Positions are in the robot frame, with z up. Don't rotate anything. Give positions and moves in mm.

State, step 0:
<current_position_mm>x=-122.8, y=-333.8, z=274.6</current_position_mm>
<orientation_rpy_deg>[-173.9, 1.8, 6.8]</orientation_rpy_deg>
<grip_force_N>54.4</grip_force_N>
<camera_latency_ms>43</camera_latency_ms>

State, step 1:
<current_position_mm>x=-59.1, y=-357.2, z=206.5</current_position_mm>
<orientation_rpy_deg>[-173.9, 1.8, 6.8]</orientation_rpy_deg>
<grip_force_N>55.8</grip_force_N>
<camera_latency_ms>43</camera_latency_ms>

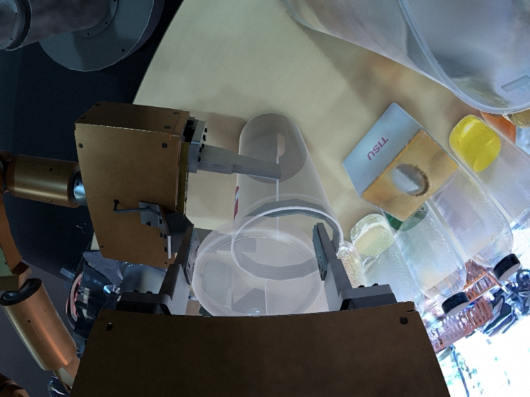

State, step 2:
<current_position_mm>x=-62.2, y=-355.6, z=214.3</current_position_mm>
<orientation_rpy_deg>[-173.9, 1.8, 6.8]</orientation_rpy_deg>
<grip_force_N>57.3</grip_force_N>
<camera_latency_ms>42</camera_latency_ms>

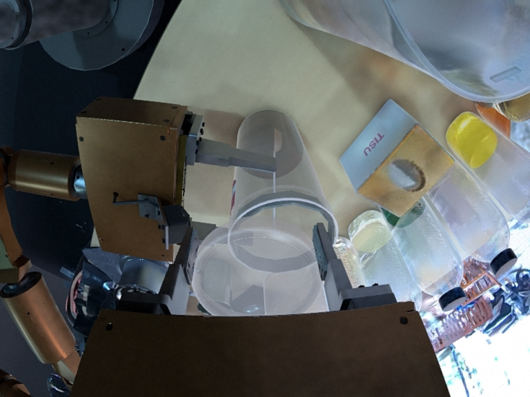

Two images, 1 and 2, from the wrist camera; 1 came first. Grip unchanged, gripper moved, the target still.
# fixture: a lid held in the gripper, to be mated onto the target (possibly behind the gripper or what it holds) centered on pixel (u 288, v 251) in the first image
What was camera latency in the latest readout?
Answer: 42 ms
